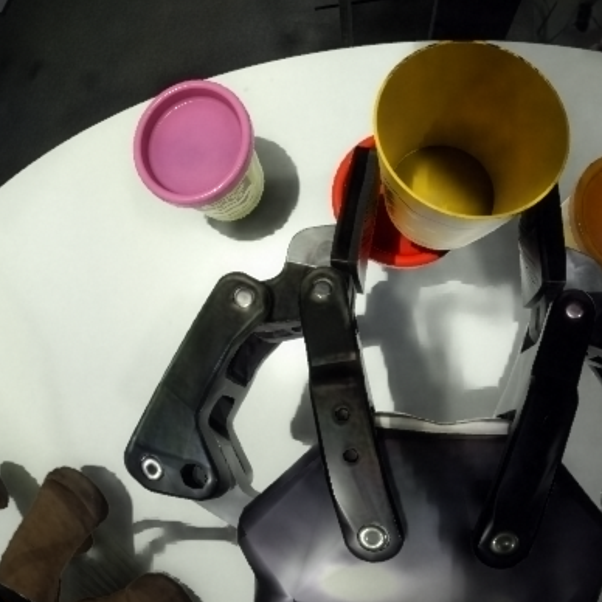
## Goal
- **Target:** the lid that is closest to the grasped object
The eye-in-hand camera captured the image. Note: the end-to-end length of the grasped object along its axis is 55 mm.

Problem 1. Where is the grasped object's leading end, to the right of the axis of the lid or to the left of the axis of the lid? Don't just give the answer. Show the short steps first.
Leading end at (440, 196), lid at (404, 194)
Gap along the axis ≈ 8.9 mm
Pushed straight in, it lands at (437, 203)
Its miss has a component of 34.1 px to the right
Scale that way ≈ 2.86 px/mm
Offset = 34.1 / 2.86 = 11.9 mm
So: Right
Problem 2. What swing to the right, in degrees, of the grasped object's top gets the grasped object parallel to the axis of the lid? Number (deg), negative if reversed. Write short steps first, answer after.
Leading end at (440, 196)
50 mm back along its center line: (471, 131)
If it were straight, that would be at (467, 138)
The difference has a component of 2.5 px to the right
At about 4.23 px/mm, that's 2.5 / 4.23 = 0.6 mm
Its top leans asin(0.6 / 50) = 1° that way, so its leading end points to the left
So: -1
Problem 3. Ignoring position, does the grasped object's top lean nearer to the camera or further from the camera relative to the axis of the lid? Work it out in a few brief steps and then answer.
Leading end at (440, 196)
50 mm back along its center line: (471, 131)
If it were straight, that would be at (467, 138)
The difference has a component of 9.0 px further from the camera
At about 3.83 px/mm, that's 9.0 / 3.83 = 2.3 mm
Its top leans asin(2.3 / 50) = 3° that way, so its leading end points nearer to the camera
So: Further
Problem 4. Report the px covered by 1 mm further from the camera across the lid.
2.7
